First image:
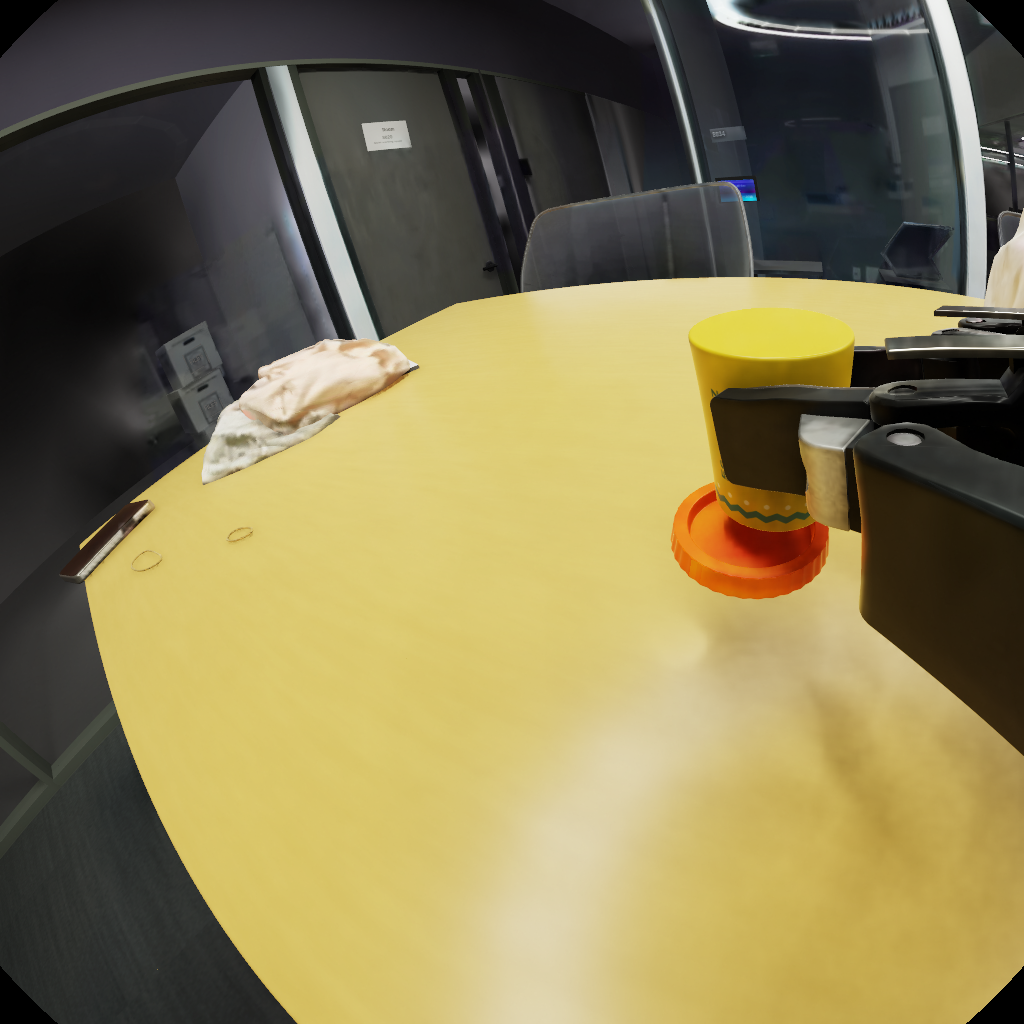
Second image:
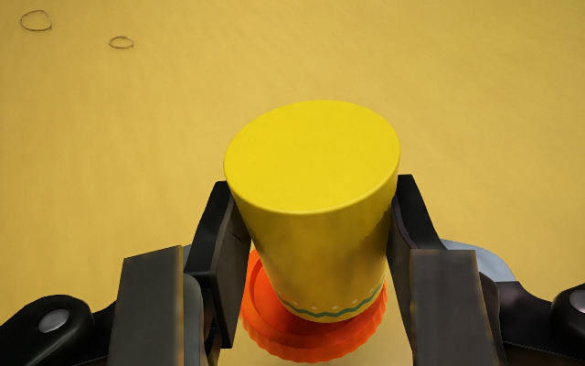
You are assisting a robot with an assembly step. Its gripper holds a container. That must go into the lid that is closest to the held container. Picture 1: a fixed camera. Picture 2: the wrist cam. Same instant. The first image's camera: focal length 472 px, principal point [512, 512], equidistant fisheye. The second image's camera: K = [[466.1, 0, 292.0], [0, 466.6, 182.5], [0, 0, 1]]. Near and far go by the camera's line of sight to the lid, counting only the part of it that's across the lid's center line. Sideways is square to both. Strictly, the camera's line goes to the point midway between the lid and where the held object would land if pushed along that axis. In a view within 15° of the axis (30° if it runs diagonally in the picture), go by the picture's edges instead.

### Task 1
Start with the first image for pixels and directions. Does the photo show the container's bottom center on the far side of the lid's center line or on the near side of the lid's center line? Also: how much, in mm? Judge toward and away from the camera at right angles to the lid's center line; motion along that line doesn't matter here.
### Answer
far side, 4 mm
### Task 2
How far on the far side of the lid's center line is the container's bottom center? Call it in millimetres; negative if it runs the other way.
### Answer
4
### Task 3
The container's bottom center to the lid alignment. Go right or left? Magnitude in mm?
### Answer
left, 6 mm
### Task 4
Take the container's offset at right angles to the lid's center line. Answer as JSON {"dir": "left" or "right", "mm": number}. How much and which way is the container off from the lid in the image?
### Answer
{"dir": "right", "mm": 6}
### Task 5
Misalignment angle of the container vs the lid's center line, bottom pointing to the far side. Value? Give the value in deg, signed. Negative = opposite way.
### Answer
1.1
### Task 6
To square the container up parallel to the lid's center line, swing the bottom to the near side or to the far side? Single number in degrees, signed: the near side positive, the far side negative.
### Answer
1.1
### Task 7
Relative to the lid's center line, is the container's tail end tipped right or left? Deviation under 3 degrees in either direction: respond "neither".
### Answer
neither
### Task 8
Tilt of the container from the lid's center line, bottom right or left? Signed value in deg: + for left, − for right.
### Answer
-1.3
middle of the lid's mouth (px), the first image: [751, 520]
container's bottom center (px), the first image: [772, 493]
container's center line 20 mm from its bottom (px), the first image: [774, 433]
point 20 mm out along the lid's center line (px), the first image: [754, 462]
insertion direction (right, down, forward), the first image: [0.25, 0.80, 0.55]
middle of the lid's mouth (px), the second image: [309, 279]
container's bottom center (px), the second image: [327, 272]
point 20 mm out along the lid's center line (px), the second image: [303, 239]
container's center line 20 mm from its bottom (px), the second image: [321, 229]
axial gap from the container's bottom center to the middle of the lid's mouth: 8 mm
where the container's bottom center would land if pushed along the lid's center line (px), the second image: [328, 286]
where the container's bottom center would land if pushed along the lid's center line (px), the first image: [771, 514]
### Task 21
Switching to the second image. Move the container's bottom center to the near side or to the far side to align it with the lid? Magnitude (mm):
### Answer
far side, 4 mm
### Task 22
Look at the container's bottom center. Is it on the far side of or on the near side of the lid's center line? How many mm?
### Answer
near side, 4 mm
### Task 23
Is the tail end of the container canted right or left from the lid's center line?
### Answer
left
